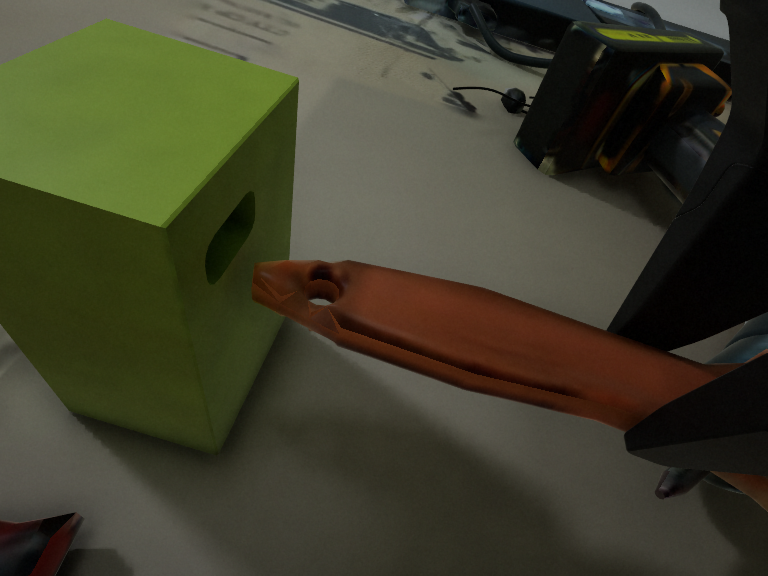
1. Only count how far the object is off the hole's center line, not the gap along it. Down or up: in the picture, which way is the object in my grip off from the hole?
down

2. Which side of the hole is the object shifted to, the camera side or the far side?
The far side, 9.0 mm.
